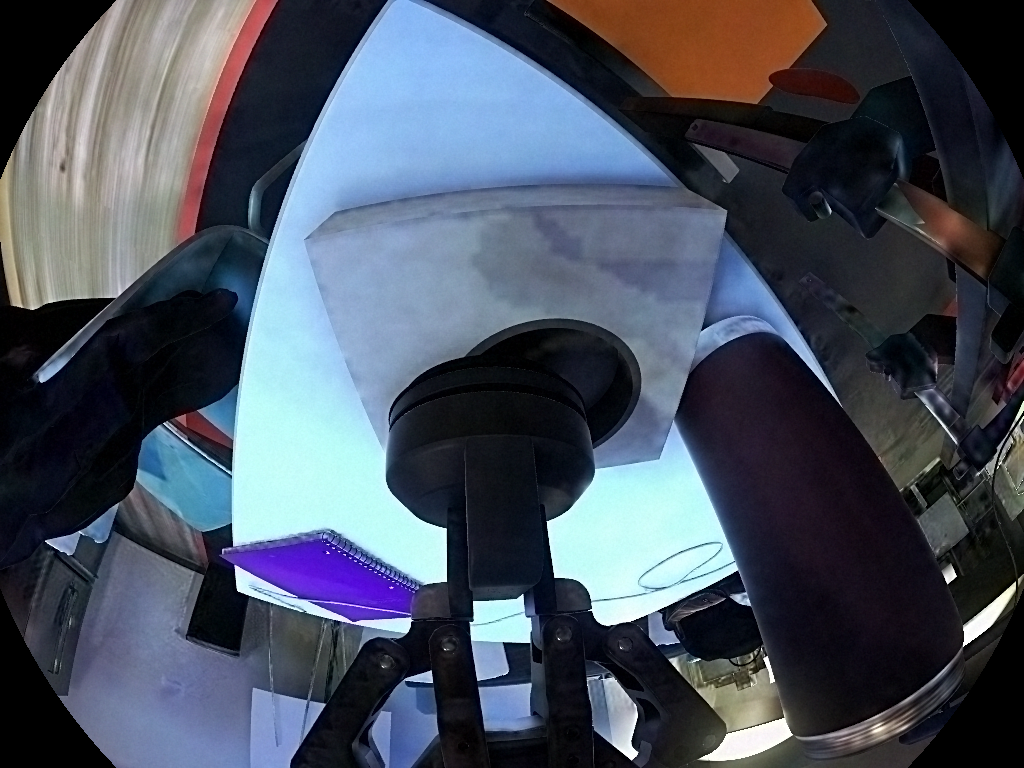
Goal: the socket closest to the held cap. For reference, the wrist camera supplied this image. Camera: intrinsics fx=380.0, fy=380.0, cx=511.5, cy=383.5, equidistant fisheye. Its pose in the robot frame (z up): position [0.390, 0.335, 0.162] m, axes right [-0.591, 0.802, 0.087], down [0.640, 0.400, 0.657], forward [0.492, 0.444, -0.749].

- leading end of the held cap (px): (486, 412)
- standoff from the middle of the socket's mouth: 9 mm
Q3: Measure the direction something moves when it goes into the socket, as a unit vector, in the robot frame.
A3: [0.00, 0.00, -1.00]
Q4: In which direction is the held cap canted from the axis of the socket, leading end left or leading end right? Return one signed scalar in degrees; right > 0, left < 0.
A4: 1
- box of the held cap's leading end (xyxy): [401, 354, 571, 451]
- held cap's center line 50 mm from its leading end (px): (495, 532)
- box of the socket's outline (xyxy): [454, 328, 632, 460]
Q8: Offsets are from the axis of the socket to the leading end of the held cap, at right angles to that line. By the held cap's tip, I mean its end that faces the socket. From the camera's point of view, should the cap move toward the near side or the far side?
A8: Toward the far side.
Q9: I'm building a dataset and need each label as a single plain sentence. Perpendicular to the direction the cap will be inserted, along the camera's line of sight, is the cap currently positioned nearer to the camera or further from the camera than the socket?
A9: It is positioned nearer to the camera.
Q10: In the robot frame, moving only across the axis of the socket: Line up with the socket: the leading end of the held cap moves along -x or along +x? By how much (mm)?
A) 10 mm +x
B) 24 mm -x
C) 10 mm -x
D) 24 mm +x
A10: C
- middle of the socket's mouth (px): (546, 404)
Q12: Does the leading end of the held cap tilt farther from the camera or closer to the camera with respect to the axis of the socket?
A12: closer
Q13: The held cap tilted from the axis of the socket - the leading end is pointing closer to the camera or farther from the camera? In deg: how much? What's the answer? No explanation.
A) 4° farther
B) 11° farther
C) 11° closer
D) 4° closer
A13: C
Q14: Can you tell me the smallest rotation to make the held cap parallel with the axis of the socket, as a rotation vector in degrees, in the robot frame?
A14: [7, -9, 0]
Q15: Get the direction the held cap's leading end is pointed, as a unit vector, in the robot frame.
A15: [-0.16, -0.12, -0.98]
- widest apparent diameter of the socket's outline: 180 px
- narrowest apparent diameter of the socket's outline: 129 px
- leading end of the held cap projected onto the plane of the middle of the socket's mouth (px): (486, 396)
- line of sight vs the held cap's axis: 57°
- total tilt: 11°
